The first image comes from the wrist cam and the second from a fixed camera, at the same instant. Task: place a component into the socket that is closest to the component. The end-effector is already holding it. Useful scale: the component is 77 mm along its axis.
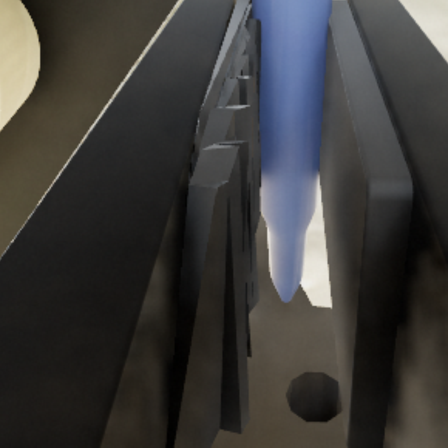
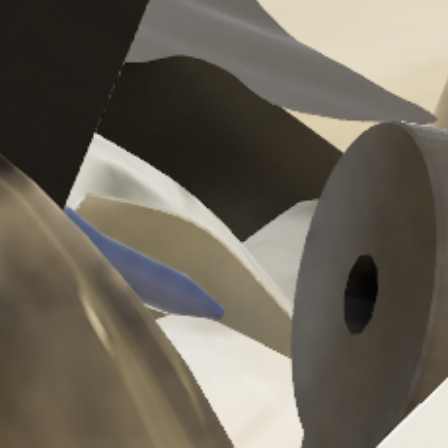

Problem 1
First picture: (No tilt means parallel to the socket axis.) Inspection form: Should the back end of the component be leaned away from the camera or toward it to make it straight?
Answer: The back end should be leaned 15° away from the camera.

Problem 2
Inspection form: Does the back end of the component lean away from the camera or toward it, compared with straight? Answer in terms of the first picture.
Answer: The back end leans 15° toward the camera.

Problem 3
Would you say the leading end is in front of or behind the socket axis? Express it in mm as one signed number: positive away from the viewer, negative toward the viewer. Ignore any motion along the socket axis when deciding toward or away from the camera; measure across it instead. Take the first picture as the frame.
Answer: 3

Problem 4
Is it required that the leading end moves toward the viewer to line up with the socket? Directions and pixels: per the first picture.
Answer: Yes

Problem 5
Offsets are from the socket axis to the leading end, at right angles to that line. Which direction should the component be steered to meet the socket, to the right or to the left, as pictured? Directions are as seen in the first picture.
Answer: It should be steered to the right.

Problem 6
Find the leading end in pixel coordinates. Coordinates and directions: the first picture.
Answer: [286, 297]

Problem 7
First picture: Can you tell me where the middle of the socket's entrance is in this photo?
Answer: [315, 396]

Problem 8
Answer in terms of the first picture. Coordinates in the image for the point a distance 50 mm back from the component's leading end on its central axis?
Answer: [290, 88]

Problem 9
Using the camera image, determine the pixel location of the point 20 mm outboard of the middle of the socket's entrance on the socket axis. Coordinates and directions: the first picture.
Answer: [317, 317]

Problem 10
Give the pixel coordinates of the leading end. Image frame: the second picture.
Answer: [220, 313]

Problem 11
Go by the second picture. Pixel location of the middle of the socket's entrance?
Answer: [360, 294]

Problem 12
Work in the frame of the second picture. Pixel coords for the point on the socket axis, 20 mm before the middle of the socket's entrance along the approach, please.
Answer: [228, 273]

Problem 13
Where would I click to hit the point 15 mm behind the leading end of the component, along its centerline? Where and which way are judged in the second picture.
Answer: [129, 274]

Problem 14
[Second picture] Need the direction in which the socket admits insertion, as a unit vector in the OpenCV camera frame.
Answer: [0.91, 0.16, 0.37]

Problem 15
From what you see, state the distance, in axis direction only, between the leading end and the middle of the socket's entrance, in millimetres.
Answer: 22 mm

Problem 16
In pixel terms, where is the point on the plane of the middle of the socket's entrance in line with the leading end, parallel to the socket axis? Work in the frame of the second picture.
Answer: [364, 335]

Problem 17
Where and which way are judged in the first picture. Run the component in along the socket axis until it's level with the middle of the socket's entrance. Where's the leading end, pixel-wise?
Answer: [285, 381]

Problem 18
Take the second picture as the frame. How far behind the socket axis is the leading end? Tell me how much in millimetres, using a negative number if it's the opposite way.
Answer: -4

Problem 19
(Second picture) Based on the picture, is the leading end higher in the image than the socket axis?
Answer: No

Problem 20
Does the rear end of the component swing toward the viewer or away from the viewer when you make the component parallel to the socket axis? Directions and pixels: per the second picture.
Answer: Away
